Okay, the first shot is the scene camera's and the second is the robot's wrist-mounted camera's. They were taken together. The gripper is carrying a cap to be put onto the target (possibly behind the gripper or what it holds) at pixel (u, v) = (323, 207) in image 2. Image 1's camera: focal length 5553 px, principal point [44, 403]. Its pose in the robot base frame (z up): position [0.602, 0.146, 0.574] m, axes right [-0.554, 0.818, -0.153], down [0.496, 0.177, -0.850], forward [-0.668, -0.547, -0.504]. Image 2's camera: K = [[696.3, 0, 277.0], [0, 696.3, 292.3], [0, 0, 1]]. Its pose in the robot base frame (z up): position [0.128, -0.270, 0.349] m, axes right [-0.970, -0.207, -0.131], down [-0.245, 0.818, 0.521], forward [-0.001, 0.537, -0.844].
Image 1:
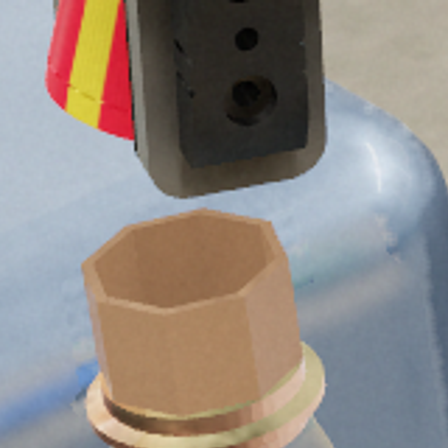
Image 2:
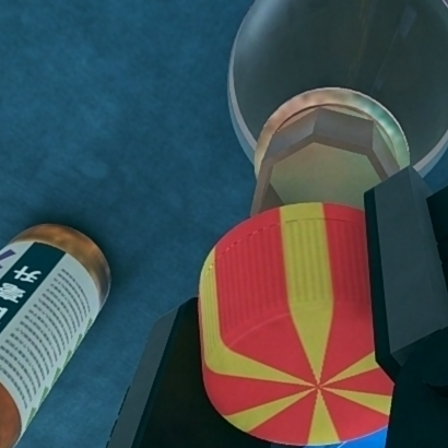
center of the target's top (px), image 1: [184, 260]
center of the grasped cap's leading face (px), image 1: [173, 97]
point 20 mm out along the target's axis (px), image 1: [161, 119]
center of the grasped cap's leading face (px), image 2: [308, 288]
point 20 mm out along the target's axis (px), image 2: [313, 263]
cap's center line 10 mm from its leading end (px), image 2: [313, 339]
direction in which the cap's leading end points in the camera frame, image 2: [-0.04, -0.70, 0.72]
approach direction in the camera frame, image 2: [0.13, -0.52, 0.84]
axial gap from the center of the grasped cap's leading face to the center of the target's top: 23.4 mm
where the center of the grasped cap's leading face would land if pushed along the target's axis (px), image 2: [321, 219]
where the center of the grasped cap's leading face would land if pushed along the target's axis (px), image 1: [200, 263]
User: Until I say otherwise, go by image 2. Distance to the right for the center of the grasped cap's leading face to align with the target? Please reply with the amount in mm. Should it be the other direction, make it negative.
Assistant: 0.1
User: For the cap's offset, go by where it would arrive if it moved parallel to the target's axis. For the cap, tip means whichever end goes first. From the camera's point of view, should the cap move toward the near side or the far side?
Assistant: Toward the near side.
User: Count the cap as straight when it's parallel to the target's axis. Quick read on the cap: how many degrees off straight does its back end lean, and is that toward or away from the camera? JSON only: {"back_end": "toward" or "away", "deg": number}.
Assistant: {"back_end": "away", "deg": 11}
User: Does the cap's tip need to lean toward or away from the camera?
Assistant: It needs to lean away from the camera.
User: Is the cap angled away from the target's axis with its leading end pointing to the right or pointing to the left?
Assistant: left
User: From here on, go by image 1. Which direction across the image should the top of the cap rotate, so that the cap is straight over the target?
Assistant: Left
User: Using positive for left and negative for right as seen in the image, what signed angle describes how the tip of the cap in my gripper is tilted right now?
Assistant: 15°
